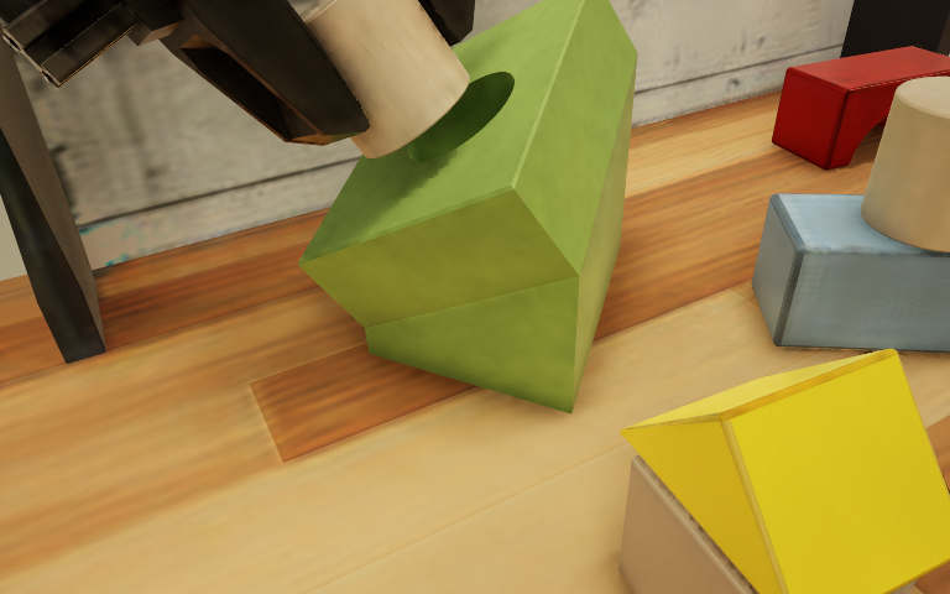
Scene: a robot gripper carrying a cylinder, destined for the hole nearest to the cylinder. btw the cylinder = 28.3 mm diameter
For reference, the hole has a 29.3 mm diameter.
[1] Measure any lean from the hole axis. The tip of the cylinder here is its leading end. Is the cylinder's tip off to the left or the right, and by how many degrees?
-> The left, 2°
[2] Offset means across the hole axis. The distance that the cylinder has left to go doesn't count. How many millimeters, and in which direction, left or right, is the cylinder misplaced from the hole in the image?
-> 8 mm, left
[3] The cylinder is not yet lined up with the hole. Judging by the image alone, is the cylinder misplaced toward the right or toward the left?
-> Toward the left
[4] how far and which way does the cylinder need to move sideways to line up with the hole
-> 8 mm right
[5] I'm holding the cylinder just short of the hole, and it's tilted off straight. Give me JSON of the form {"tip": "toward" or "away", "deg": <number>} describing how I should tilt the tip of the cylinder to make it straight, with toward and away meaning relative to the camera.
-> {"tip": "away", "deg": 4}
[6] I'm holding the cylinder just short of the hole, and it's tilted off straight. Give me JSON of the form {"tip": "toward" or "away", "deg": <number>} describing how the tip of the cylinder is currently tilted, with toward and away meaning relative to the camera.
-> {"tip": "toward", "deg": 4}
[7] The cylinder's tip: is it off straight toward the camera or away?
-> Toward, by 4°.
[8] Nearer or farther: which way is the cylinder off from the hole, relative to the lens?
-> Nearer
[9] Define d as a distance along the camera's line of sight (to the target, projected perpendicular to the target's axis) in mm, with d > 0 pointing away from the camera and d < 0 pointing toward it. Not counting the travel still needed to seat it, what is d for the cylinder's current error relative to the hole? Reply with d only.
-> -4
